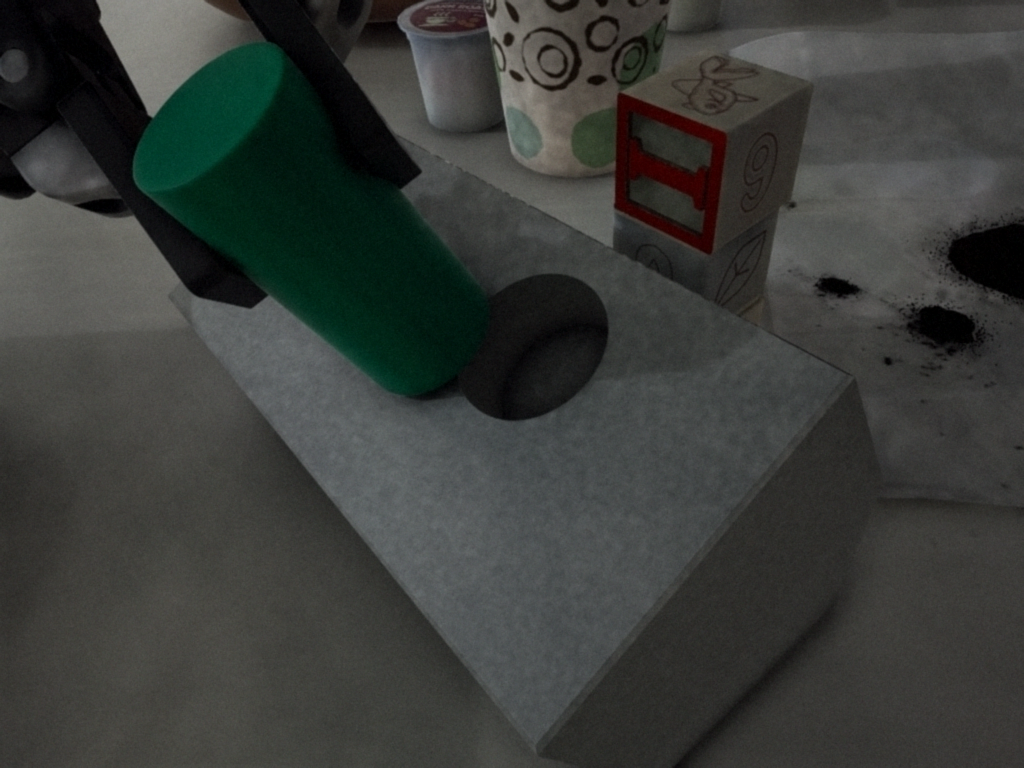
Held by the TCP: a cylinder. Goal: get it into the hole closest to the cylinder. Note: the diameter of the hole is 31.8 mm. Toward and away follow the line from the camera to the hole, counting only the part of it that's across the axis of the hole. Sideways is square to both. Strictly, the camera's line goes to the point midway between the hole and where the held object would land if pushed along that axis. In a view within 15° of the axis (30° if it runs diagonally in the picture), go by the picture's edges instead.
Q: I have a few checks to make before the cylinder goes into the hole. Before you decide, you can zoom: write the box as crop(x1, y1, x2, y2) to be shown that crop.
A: crop(90, 0, 670, 580)
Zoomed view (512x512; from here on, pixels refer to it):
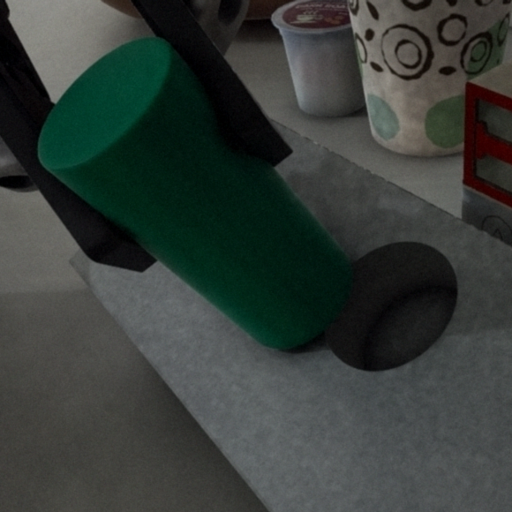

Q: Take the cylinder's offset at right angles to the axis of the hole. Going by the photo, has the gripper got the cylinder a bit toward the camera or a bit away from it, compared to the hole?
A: A bit away from the camera, 19.2 mm.

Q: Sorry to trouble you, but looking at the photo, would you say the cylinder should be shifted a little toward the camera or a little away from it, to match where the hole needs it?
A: toward

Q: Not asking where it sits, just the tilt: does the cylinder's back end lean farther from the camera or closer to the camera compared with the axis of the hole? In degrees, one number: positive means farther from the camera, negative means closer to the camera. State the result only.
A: 1

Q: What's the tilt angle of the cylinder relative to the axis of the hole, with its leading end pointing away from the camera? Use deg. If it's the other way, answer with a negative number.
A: -1
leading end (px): (298, 294)
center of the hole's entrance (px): (387, 303)
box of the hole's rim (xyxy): [323, 241, 457, 371]
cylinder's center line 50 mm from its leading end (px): (143, 141)
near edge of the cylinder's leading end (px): (328, 328)
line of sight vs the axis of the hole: 42°
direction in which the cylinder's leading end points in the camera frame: [0.46, 0.48, 0.75]
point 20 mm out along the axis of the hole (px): (341, 250)
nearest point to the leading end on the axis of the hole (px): (383, 299)
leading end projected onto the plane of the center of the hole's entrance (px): (302, 298)
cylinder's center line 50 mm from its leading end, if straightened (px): (142, 145)
